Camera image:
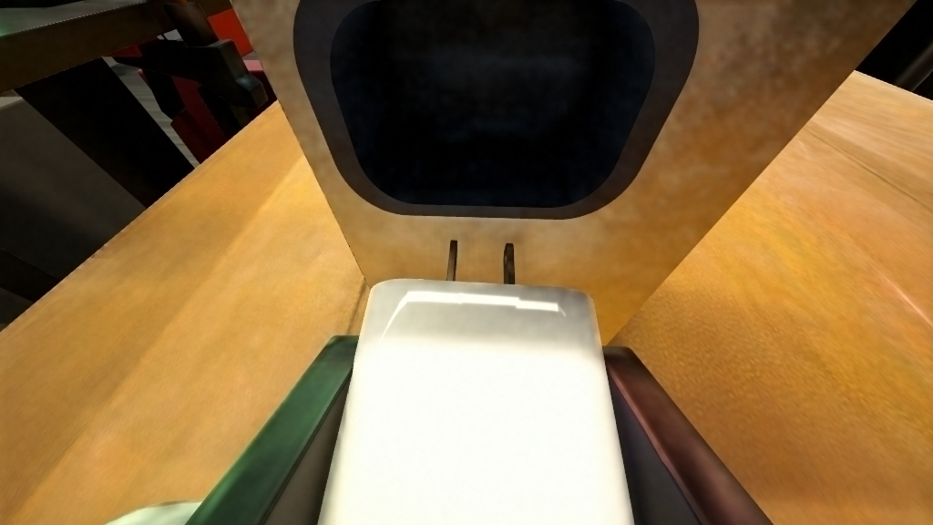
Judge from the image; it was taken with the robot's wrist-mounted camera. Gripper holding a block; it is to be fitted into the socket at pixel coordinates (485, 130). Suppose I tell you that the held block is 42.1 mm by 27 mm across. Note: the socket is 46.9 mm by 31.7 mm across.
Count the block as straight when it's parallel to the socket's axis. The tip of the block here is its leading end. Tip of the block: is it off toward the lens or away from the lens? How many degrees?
Toward the lens, 10°
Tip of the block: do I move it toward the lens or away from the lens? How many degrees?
Away from the lens, 10°
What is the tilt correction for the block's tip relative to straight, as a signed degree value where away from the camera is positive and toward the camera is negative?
+10°
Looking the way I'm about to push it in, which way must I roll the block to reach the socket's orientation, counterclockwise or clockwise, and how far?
Counterclockwise, 3°.
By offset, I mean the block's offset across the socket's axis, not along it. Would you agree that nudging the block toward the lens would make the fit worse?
No
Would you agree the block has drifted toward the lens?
No
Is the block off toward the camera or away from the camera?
away from the camera
